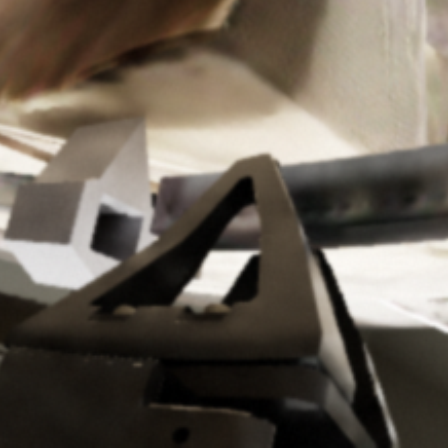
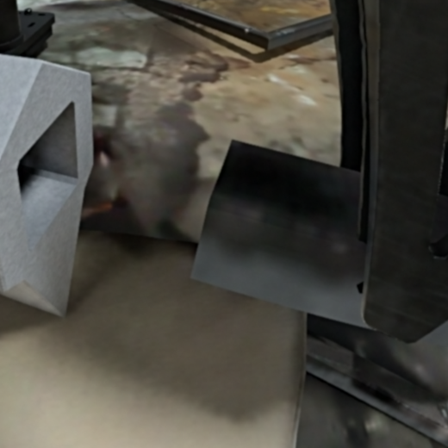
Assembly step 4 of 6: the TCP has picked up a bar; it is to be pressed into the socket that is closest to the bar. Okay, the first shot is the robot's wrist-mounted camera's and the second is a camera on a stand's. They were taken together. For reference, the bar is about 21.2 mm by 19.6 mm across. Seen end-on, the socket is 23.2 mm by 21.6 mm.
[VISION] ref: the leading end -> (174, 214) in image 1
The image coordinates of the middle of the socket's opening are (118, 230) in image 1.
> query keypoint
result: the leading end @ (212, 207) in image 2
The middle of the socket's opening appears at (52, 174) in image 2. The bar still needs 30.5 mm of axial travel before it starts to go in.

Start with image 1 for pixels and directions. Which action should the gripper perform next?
Swing the bar's back end 3° nearer to the camera, pivoting on its leading end. Move the bar 5.5 mm toward the bottom of the picture and 4.3 mm further from the camera. Then push it straight in.
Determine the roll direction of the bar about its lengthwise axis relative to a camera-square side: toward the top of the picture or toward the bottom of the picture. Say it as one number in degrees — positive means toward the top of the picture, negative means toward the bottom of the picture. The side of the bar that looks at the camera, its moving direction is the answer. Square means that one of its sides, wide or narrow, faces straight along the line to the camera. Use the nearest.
21
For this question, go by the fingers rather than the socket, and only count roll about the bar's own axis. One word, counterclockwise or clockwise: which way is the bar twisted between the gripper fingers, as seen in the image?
counterclockwise
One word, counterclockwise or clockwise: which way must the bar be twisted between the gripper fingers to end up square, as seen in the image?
clockwise
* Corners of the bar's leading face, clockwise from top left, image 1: (161, 175), (197, 198), (187, 252), (149, 232)
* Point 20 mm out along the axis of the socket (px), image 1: (159, 231)
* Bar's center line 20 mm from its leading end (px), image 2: (313, 235)
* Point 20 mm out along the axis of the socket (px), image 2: (153, 199)
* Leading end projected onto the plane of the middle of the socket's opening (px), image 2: (65, 173)
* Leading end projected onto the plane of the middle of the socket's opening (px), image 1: (109, 215)
